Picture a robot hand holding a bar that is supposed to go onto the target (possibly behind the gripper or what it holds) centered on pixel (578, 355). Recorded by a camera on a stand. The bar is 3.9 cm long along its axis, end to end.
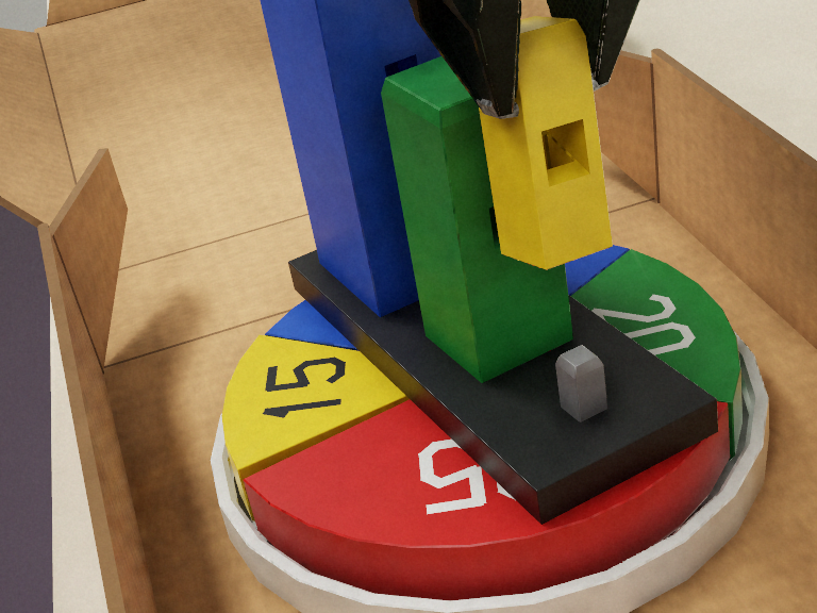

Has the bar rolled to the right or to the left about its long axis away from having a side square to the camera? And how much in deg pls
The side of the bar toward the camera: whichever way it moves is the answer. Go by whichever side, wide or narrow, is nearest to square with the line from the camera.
Right, 32.0°
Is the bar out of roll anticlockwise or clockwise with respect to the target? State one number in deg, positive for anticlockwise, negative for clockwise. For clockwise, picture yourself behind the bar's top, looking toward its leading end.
1.4
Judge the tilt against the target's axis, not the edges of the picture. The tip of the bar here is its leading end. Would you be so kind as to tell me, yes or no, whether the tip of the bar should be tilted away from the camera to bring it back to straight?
Yes
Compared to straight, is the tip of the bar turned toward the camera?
Yes
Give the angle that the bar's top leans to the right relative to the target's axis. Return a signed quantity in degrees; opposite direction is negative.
-1.3
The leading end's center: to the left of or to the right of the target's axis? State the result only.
Left
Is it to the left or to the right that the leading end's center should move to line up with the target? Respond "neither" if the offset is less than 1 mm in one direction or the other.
Right
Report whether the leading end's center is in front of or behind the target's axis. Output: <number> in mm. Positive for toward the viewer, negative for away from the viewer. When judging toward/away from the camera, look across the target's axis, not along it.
1.8
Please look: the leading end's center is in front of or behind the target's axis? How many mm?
In front, 1.8 mm
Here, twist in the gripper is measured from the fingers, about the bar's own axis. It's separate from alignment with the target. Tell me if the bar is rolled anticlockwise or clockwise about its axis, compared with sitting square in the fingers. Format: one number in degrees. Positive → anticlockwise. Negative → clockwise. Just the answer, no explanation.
2.1
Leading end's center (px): (556,250)
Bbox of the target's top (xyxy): [556, 341, 600, 368]
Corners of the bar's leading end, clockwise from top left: (500,254), (566,232), (613,246), (545,270)
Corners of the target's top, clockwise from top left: (556,354), (582,341), (600,355), (574,368)
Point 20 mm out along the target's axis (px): (567,261)
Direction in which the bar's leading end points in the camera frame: [0.17, 0.93, 0.33]
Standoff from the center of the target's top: 23.6 mm
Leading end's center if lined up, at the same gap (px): (565,244)
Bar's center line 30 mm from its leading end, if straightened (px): (537,90)
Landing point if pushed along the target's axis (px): (569,361)
